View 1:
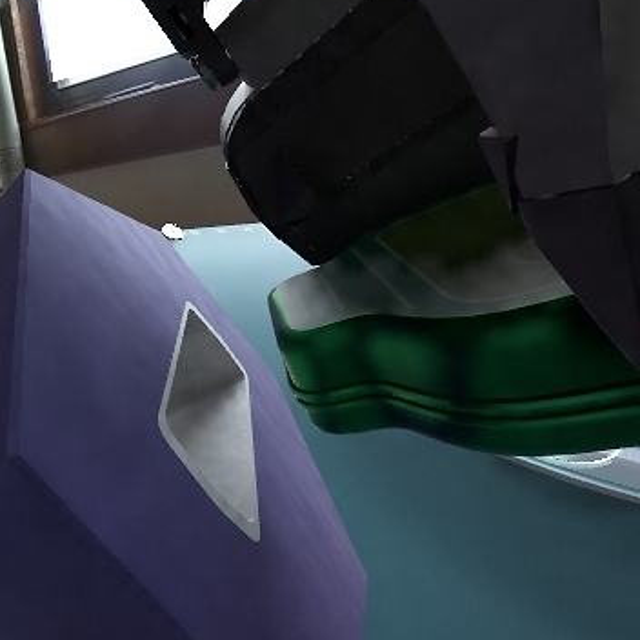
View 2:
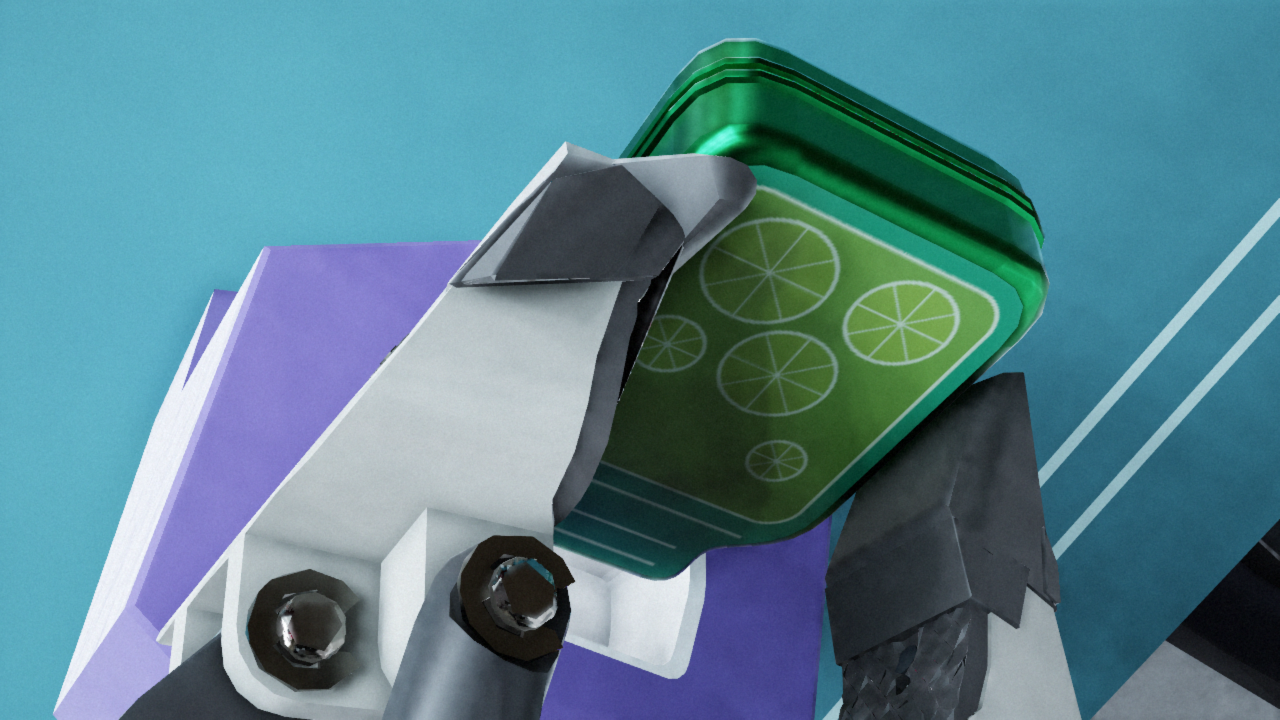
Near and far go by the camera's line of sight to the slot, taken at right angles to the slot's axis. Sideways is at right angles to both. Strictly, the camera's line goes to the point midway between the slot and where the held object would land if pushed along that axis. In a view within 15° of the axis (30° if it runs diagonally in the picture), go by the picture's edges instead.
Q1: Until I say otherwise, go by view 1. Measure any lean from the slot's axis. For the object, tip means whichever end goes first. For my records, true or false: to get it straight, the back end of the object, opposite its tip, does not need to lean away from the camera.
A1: True

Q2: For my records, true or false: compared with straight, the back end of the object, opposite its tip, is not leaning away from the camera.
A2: False

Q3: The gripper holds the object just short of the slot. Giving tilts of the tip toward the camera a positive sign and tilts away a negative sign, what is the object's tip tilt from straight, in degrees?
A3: +6°

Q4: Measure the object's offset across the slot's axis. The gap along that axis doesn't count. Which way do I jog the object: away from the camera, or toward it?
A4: away

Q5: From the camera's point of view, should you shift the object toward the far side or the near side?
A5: The far side

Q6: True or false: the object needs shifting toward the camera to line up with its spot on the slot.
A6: False

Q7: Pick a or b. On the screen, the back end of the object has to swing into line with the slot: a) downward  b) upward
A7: b

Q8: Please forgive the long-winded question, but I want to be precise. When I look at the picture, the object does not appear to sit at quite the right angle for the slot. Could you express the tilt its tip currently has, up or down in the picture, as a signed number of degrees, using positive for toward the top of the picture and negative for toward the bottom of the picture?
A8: +11°
